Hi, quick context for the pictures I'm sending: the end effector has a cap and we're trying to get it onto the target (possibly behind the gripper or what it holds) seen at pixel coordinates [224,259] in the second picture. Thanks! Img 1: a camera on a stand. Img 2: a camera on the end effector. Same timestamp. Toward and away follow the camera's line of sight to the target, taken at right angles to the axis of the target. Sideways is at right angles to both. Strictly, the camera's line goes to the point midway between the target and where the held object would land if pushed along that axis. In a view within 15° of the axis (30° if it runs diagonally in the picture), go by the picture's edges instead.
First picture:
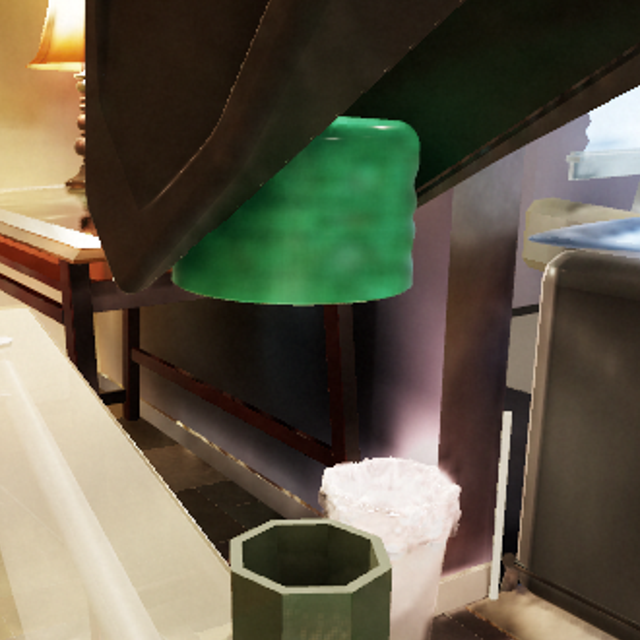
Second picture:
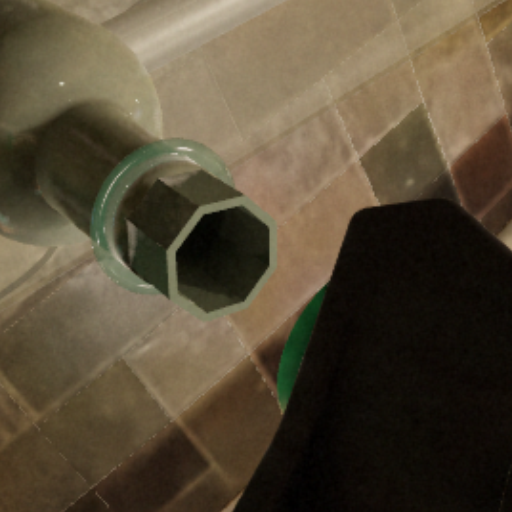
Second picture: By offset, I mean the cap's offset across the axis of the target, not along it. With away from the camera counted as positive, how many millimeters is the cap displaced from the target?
-3.1 mm
